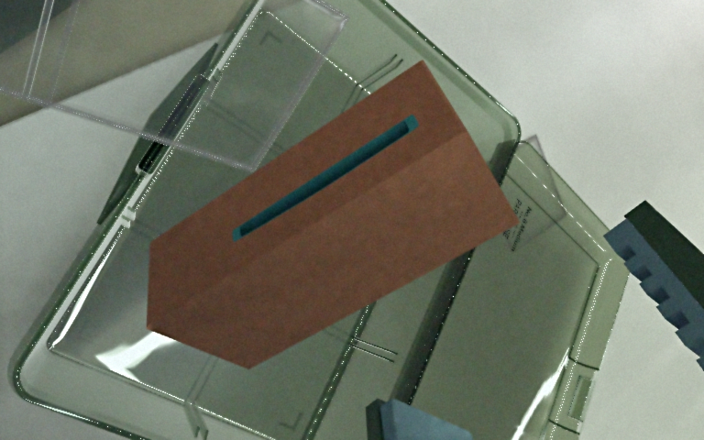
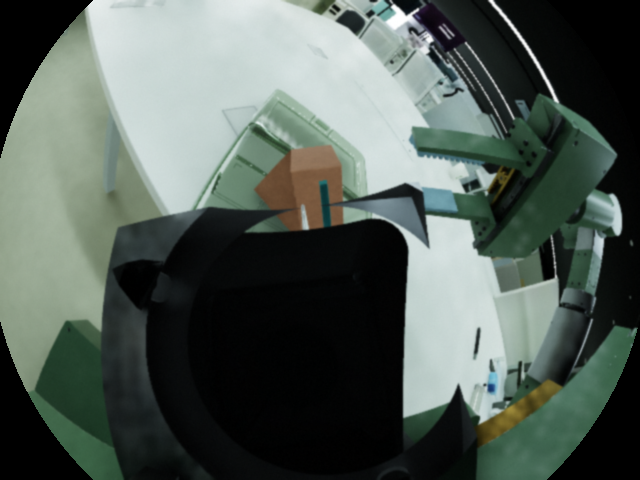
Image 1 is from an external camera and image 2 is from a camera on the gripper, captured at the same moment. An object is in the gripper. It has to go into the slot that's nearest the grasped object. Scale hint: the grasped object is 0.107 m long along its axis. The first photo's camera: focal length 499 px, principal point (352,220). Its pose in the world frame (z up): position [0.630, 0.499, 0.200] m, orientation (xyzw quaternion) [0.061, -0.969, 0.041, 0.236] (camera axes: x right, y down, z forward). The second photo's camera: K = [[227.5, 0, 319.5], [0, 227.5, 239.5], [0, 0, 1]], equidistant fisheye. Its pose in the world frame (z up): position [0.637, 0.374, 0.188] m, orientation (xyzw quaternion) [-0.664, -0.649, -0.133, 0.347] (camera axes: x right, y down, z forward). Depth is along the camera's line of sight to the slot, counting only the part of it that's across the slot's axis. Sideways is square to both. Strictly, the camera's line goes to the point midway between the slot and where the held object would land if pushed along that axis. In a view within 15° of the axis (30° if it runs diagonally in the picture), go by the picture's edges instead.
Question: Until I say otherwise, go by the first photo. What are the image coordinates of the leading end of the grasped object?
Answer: (297,102)
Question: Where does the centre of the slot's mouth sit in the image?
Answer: (319,182)
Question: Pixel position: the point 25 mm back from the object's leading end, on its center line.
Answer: (202,63)
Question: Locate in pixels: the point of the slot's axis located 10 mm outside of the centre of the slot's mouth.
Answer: (296,161)
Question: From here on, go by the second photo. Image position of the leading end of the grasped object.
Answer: (306,226)
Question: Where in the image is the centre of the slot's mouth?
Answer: (326,218)
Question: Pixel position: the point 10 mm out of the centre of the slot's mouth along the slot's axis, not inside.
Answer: (328,226)
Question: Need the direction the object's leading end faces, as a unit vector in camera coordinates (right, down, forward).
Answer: [-0.13, -0.90, 0.41]
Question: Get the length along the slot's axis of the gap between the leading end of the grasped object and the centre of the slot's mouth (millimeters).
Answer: 14.3
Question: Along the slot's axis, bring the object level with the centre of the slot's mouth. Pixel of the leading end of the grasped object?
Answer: (305,213)
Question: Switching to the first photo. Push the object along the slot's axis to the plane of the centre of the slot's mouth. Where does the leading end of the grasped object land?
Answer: (328,136)
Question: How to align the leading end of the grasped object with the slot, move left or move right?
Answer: Left
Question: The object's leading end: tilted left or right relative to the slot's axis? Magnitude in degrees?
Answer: 23° right
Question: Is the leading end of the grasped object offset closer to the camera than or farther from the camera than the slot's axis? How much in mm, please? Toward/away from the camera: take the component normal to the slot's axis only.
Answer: 11.5 mm farther
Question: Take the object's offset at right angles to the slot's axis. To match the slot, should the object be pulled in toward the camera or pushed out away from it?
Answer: Pulled in
